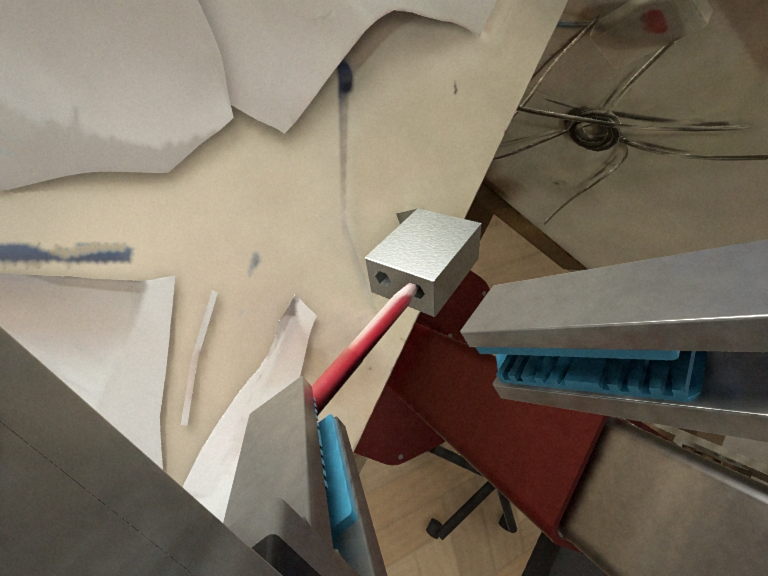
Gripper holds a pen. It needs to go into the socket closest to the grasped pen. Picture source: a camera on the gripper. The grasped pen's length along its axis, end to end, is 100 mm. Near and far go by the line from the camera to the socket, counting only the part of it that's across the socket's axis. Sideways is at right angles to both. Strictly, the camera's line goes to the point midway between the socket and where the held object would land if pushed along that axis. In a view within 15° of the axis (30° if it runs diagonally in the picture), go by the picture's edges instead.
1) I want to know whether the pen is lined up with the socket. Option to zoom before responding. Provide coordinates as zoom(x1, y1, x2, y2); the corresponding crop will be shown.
zoom(350, 250, 450, 350)
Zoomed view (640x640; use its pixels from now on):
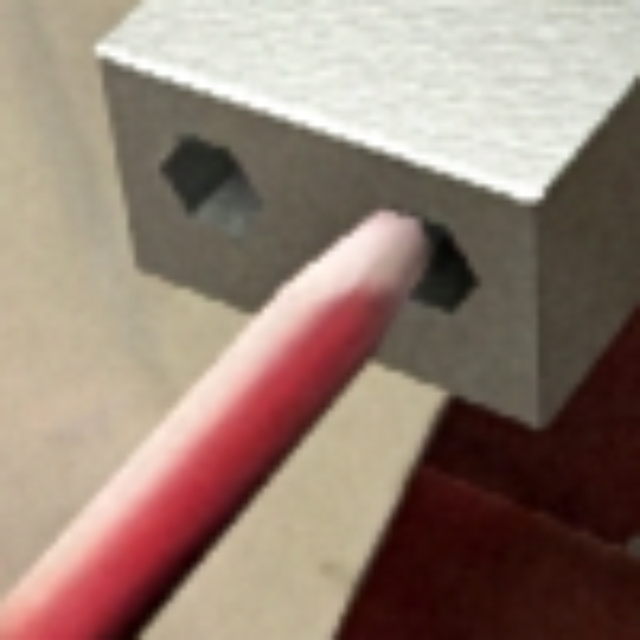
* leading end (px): (419, 219)
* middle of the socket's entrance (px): (420, 260)
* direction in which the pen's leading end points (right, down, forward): [0.56, -0.59, 0.58]
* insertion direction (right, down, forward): [0.56, -0.60, 0.57]
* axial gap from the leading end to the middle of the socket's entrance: 2 mm
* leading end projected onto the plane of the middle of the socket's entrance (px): (433, 203)
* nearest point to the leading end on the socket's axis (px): (407, 276)
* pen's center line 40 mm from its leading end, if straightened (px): (118, 566)

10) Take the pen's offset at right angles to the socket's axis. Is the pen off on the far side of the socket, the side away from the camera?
No

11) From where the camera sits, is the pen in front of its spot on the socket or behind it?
in front
